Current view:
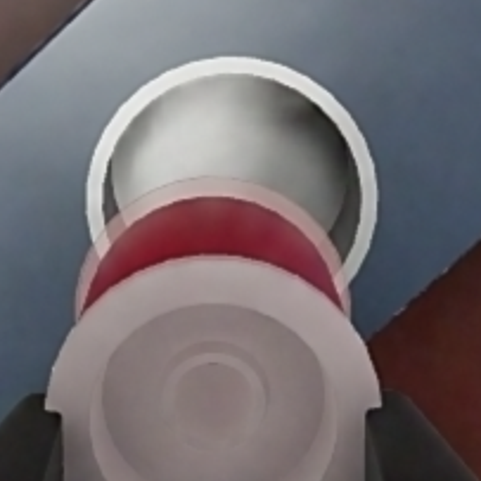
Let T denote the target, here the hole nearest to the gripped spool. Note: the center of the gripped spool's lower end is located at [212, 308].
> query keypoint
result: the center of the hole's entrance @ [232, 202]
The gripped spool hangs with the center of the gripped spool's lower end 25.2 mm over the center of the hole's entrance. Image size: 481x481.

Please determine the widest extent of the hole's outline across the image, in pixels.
261 px

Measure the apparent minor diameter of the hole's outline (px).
252 px

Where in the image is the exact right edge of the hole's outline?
[362, 201]

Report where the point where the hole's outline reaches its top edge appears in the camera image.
[232, 72]

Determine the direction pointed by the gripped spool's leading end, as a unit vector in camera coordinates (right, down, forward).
[-0.01, -0.22, 0.98]

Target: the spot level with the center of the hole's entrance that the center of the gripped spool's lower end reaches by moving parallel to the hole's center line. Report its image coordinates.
[212, 236]

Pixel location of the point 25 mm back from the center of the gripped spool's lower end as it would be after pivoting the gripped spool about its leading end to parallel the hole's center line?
[213, 409]

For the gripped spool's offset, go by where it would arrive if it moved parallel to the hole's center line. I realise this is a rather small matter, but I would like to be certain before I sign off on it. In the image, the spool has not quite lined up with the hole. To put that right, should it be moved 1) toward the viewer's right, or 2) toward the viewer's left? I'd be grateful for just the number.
1

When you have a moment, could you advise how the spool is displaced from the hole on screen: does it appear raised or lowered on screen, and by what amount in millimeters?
Lowered, 3.5 mm

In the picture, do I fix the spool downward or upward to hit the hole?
Fix it upward in the picture.

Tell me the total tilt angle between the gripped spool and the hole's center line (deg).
0 deg
